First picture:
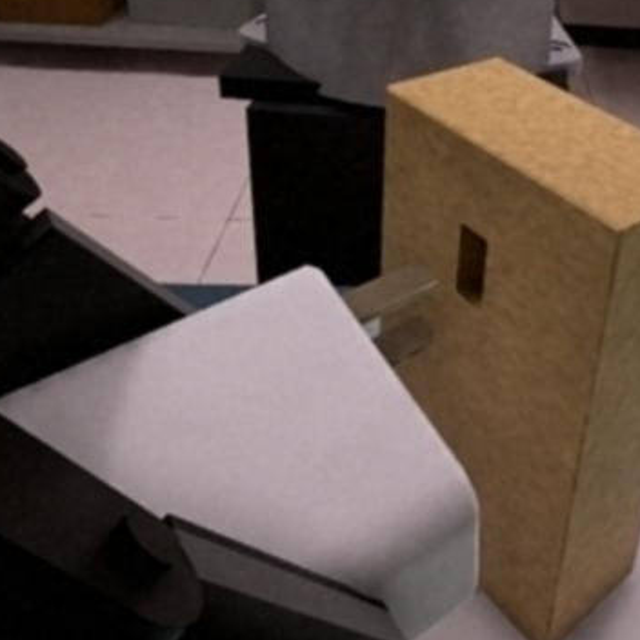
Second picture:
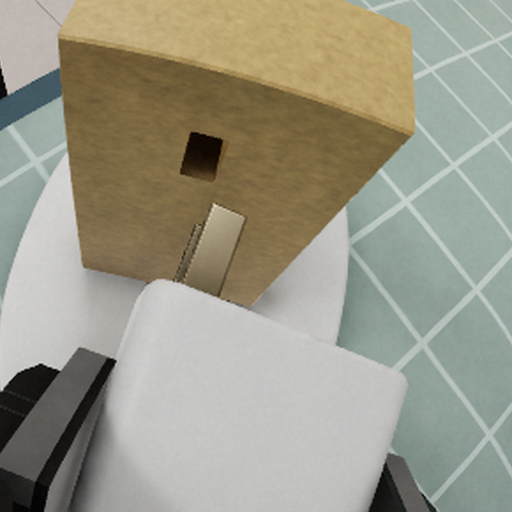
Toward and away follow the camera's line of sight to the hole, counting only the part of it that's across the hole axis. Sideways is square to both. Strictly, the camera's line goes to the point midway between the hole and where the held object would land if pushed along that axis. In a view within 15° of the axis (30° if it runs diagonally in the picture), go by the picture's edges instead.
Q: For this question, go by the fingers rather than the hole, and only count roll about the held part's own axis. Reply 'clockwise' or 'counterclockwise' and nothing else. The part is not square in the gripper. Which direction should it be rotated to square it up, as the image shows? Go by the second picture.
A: counterclockwise
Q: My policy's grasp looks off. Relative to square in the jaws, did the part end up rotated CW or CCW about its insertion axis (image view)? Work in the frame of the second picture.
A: CW
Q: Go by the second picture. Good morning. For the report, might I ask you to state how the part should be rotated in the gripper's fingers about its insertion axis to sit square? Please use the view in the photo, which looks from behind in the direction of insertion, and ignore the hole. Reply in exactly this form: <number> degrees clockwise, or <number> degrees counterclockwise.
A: 7 degrees counterclockwise
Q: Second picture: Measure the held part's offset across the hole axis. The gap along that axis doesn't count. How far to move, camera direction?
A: 1.9 mm away from the camera.
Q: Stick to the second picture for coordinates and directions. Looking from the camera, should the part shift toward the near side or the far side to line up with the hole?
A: Far side
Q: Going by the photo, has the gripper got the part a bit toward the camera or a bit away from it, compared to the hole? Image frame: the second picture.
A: A bit toward the camera, 1.9 mm.
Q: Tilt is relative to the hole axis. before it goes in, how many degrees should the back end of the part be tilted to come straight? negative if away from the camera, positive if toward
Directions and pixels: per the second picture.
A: +8°
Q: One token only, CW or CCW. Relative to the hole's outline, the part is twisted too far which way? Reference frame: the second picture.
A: CW
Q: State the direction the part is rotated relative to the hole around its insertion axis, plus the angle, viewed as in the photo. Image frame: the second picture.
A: clockwise, 5°
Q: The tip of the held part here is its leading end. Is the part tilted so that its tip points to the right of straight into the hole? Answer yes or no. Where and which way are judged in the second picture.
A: yes
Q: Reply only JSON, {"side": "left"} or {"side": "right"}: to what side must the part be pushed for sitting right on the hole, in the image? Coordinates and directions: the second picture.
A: {"side": "left"}
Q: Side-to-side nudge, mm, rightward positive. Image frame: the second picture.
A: -5.3 mm
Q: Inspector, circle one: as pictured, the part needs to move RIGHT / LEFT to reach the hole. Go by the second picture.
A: Left
